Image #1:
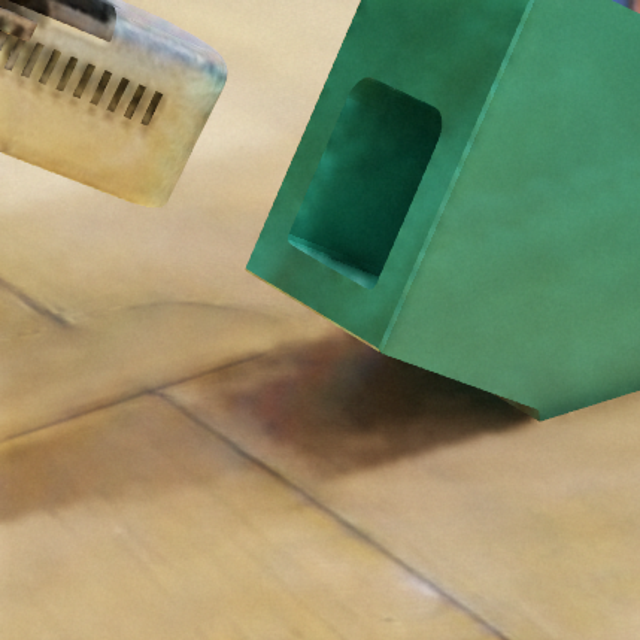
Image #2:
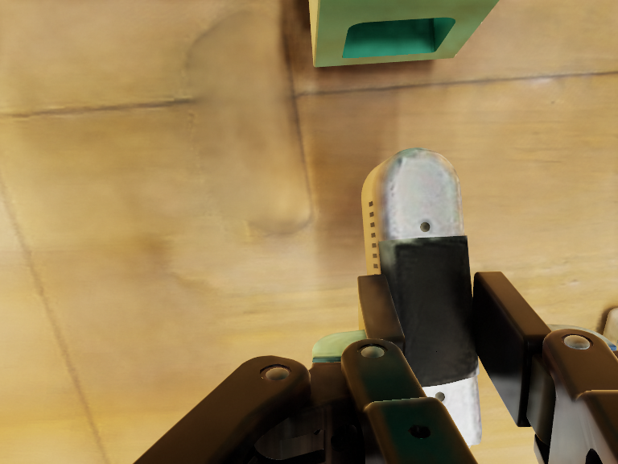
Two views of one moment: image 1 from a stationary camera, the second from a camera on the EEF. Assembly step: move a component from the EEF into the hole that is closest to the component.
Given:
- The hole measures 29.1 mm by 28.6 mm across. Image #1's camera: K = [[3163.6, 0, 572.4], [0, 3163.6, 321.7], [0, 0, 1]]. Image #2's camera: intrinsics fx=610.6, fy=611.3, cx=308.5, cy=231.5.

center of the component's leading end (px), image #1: (191, 128)
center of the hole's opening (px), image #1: (365, 179)
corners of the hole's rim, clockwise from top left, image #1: (358, 71), (450, 113), (372, 292), (285, 241)
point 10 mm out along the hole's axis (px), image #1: (313, 158)
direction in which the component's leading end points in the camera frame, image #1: [0.74, 0.29, 0.61]
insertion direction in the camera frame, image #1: [0.75, 0.29, 0.60]
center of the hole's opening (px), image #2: (395, 39)
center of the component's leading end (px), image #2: (405, 153)
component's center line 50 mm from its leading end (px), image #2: (421, 330)
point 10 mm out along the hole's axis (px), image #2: (398, 74)
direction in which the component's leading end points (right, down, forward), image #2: [-0.08, -1.00, 0.03]
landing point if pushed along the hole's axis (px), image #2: (397, 42)
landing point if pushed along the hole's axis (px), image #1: (361, 195)
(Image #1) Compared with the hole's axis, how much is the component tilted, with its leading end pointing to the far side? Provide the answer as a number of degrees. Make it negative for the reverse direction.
+0.5
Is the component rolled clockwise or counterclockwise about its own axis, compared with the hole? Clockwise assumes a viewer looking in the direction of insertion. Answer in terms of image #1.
clockwise
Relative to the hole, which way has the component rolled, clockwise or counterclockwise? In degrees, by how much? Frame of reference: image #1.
clockwise, 5.4°
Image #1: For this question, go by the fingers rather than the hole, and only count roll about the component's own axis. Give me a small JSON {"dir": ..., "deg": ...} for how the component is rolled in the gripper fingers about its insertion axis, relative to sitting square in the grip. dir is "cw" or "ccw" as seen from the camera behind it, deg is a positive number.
{"dir": "cw", "deg": 6.3}
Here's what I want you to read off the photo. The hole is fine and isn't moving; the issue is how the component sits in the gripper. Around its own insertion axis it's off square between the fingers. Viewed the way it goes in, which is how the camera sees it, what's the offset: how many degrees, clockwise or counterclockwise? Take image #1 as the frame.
6.3 degrees clockwise
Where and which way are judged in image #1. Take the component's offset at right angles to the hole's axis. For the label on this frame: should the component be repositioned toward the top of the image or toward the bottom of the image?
Top
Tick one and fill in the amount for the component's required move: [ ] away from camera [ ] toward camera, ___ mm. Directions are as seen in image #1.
Away from camera, 0.8 mm
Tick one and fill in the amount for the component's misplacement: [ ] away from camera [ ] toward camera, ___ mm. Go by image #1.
Toward camera, 0.8 mm
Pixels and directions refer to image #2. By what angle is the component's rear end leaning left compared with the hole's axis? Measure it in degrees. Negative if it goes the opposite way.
-0.6
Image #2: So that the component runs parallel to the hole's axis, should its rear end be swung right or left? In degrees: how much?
left, 0.6°
